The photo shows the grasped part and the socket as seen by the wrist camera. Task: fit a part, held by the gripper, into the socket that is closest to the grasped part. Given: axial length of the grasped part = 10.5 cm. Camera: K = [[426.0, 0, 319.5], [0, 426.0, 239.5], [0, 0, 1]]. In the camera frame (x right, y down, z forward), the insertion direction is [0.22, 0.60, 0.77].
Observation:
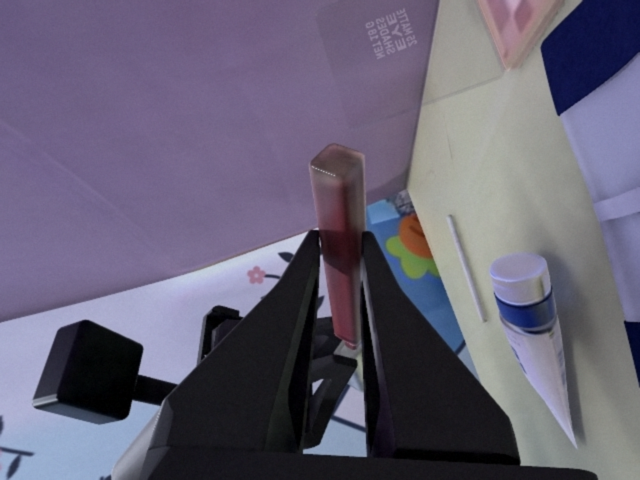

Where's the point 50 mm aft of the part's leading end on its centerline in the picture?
[346, 278]

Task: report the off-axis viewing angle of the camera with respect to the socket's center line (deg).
25°

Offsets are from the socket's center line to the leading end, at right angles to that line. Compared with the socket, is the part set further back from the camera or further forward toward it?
Further forward

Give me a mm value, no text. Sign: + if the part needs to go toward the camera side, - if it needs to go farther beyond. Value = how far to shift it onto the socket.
-5

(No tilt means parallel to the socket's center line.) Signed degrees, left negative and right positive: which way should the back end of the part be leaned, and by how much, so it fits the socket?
-7°

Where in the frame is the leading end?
[352, 342]

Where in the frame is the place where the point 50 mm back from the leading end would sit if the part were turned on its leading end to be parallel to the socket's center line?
[330, 285]

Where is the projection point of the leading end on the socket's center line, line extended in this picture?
[341, 335]

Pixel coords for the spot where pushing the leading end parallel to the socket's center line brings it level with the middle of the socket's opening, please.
[358, 357]

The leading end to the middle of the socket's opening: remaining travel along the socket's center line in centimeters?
1.7 cm

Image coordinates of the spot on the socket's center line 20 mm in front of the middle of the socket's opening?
[340, 333]

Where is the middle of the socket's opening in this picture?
[348, 350]

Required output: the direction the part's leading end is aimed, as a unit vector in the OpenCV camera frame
[0.10, 0.65, 0.75]
